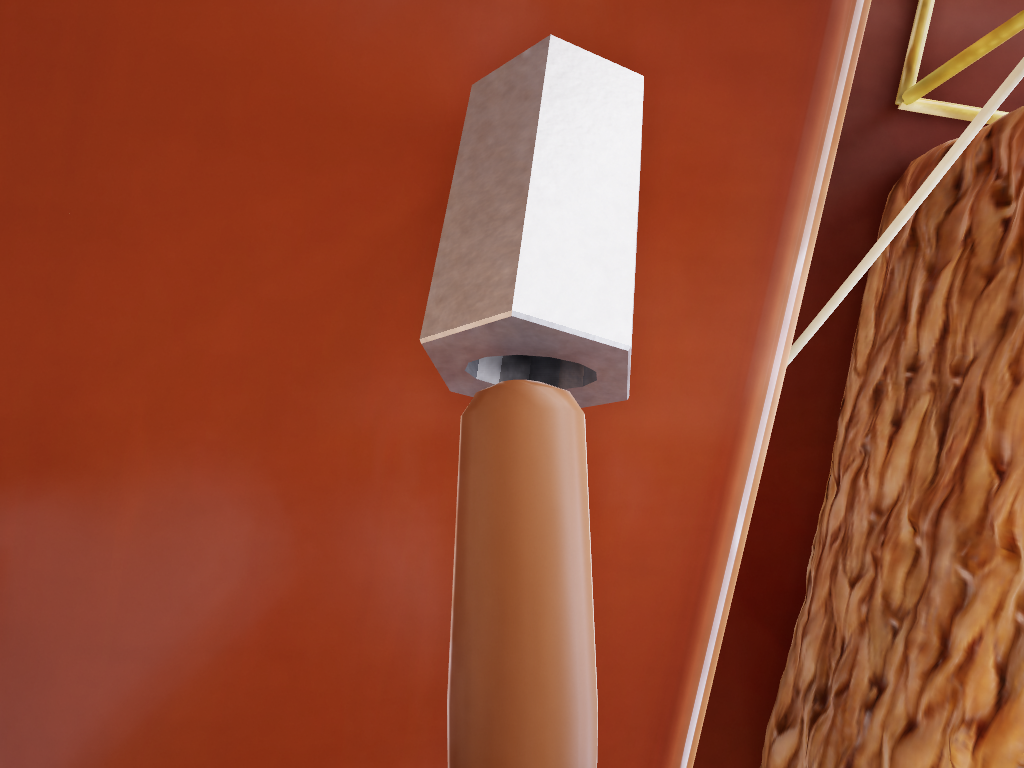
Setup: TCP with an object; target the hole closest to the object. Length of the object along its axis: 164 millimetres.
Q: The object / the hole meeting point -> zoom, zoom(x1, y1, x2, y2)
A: zoom(270, 188, 850, 768)
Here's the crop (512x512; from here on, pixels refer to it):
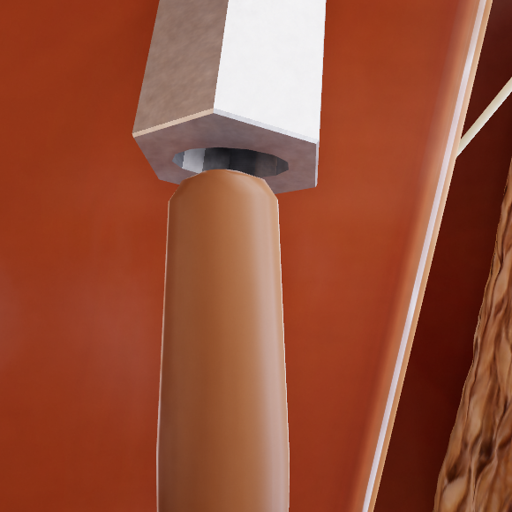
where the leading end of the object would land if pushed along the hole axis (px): [225, 153]
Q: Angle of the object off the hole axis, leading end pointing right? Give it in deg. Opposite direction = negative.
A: -7
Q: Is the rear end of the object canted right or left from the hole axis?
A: right
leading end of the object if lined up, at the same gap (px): [226, 185]
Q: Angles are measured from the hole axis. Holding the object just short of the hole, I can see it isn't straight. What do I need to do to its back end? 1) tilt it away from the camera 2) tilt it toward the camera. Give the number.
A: 2
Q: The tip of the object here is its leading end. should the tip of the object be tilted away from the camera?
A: yes
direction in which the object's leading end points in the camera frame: [0.01, -0.98, 0.20]
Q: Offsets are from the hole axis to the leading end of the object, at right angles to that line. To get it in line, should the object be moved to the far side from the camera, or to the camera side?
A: To the far side from the camera, 3.4 mm.
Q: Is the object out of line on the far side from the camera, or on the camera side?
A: On the camera side, 3.4 mm.
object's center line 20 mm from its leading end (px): [221, 311]
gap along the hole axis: 3.8 mm
